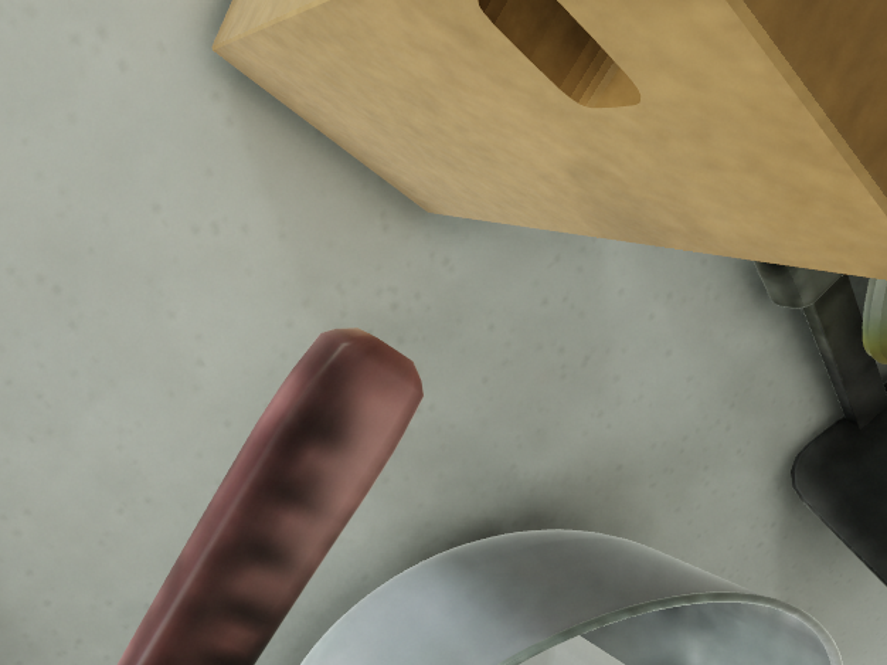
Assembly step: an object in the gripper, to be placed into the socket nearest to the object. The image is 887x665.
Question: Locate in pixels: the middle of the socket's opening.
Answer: (560, 50)
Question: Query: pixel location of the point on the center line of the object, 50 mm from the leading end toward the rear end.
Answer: (208, 631)
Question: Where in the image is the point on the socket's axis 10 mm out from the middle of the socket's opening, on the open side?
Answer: (502, 144)
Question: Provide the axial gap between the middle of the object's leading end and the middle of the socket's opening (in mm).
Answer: 34.2 mm
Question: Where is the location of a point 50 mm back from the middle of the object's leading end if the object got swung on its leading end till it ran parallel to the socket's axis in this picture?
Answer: (208, 629)
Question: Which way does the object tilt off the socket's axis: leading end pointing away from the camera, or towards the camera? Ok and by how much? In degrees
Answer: 0°
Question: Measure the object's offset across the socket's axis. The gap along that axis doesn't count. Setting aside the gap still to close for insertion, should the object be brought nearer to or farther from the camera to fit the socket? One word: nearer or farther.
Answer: nearer
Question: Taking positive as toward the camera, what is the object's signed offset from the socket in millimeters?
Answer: -6.2 mm
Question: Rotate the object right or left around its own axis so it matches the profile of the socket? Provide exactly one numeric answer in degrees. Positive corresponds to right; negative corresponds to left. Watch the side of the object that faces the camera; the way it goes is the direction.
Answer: 1
